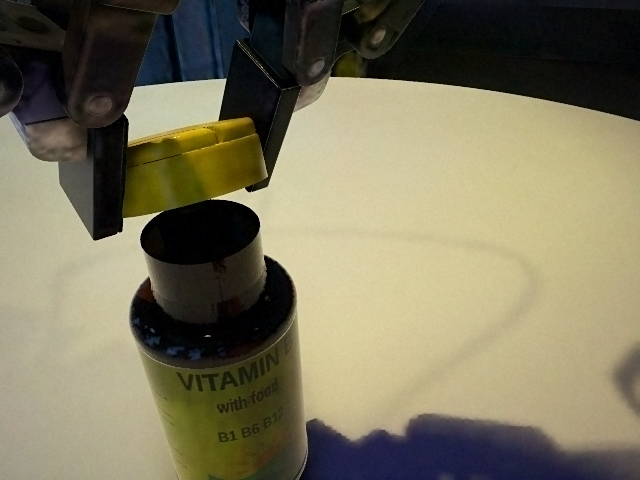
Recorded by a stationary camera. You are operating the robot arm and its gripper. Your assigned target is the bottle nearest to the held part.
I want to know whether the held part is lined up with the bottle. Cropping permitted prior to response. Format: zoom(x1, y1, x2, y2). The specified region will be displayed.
zoom(0, 50, 270, 320)
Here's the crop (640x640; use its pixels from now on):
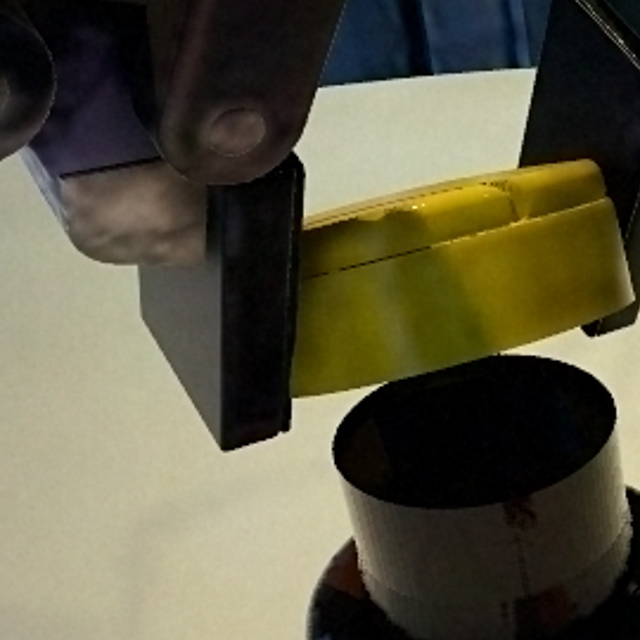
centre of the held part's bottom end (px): [462, 343]
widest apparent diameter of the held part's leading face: 367 px
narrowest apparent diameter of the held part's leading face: 34 px
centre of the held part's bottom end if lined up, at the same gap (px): [461, 345]
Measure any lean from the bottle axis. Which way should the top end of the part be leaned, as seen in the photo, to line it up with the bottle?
Right
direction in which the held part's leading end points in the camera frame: [0.24, 0.94, 0.23]
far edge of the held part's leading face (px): [466, 326]
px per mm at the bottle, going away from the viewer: 4.6
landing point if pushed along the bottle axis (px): [477, 422]
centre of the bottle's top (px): [476, 424]
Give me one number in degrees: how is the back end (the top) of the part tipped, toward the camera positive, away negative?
-23°
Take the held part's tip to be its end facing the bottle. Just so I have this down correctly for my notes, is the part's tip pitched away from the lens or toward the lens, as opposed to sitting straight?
Toward
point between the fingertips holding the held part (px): [407, 329]
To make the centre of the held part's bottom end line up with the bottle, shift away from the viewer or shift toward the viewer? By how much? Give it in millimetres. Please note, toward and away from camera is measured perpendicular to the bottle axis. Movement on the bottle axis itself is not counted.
0 mm
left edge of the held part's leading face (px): [282, 392]
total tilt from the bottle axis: 24°
